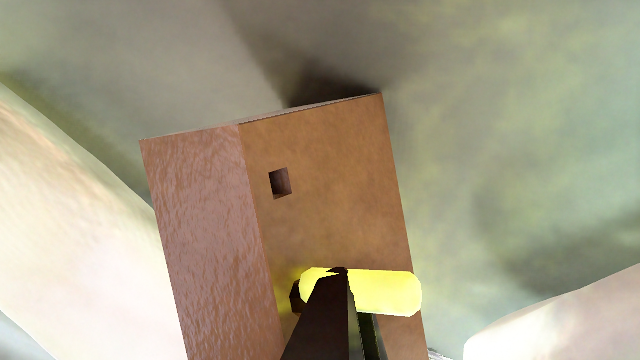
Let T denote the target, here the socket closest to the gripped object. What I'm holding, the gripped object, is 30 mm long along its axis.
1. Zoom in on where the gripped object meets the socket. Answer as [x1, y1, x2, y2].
[260, 170, 450, 360]
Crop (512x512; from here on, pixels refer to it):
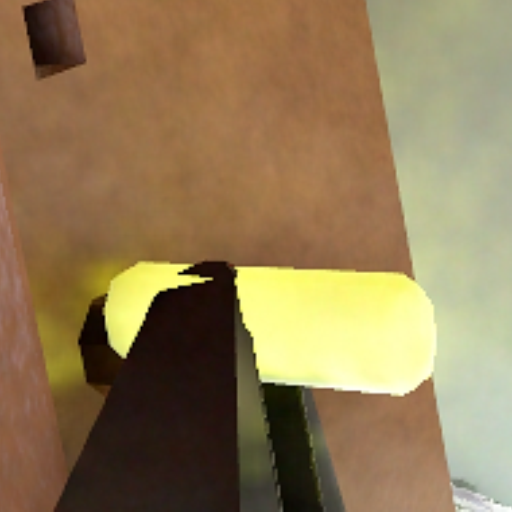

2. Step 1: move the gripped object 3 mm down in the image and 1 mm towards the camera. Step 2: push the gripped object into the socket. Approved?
Yes. It's already straight, so go ahead.
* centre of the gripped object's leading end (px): (125, 314)
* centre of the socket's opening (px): (116, 344)
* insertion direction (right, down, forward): [-0.76, 0.06, 0.65]

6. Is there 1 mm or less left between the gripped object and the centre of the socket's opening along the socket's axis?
yes
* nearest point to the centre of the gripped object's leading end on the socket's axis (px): (118, 344)
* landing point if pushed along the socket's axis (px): (123, 314)
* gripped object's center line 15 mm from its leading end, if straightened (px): (266, 322)
